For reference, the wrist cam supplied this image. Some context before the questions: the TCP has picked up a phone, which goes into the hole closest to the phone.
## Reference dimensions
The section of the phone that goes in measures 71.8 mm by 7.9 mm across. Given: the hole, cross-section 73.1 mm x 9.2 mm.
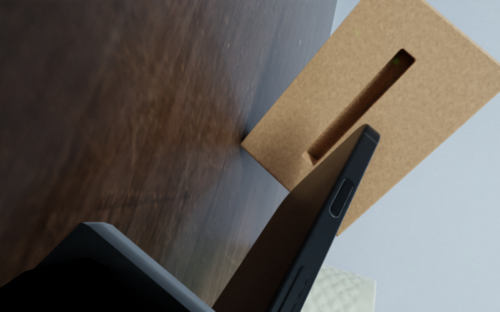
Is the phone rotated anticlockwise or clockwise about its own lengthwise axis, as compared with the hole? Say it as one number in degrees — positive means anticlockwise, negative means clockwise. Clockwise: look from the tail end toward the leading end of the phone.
0

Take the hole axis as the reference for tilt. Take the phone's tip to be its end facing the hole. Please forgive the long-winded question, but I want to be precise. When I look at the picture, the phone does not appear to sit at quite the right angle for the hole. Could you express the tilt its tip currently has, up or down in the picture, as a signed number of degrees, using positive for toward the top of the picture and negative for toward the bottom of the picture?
+21°

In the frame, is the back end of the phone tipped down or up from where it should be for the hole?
down

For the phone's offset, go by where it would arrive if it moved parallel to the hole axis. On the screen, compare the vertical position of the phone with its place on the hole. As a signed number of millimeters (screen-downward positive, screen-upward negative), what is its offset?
+23.7 mm

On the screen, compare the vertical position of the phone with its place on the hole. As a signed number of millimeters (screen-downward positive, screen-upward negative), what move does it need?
-23.7 mm

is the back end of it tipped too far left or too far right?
left
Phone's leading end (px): (329, 164)
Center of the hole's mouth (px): (354, 111)
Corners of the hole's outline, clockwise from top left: (402, 47), (417, 59), (313, 167), (300, 155)
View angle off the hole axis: 8°
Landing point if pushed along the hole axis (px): (335, 155)
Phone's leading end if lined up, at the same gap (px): (351, 116)
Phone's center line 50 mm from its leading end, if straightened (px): (310, 198)
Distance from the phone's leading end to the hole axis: 0.0252 m
